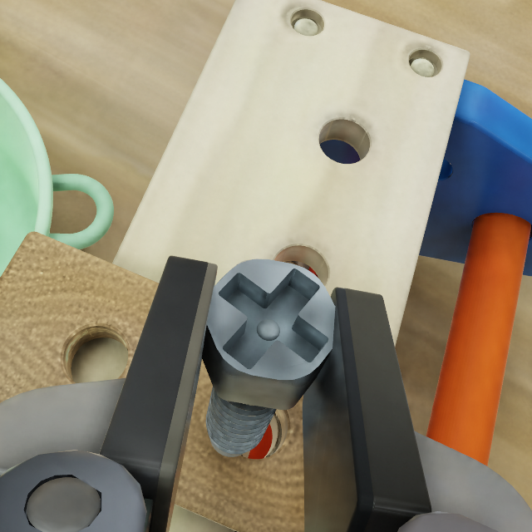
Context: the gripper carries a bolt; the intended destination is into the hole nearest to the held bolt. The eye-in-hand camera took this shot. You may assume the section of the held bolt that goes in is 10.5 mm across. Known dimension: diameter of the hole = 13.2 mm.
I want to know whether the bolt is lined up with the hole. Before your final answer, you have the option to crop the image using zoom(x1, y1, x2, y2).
zoom(140, 310, 350, 520)
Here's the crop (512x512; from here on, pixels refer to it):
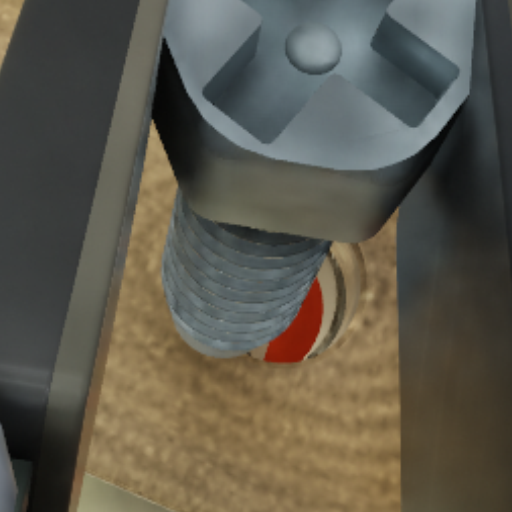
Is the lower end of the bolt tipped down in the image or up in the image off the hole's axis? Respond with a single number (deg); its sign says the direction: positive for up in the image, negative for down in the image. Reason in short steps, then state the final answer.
Lower end at (222, 307)
50 mm back along its center line: (318, 33)
If it were straight, that would be at (281, 189)
The difference has a component of 160.4 px up in the image
At about 18.8 px/mm, that's 160.4 / 18.8 = 8.5 mm
Its upper end leans asin(8.5 / 50) = 10° that way, so its lower end points down in the image
=> -10
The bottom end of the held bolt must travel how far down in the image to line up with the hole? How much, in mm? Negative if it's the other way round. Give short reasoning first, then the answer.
Lower end at (222, 307), hole at (283, 280)
Gap along the axis ≈ 4.6 mm
Pushed straight in, it lands at (218, 314)
Its miss has a component of 34.5 px down in the image
Scale that way ≈ 12.24 px/mm
Offset = 34.5 / 12.24 = 2.8 mm
=> -2.8
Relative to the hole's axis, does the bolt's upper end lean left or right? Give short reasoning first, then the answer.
Lower end at (222, 307)
50 mm back along its center line: (318, 33)
If it were straight, that would be at (281, 189)
The difference has a component of 38.5 px right
At about 19.06 px/mm, that's 38.5 / 19.06 = 2.0 mm
Its upper end leans asin(2.0 / 50) = 2° that way, so its lower end points left
=> right
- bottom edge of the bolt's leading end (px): (222, 360)
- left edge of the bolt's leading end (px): (170, 306)
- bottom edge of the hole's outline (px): (283, 363)
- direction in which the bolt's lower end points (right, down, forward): [-0.15, 0.52, 0.84]
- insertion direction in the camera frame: [-0.11, 0.37, 0.92]
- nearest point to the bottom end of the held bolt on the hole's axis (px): (289, 273)
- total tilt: 10°
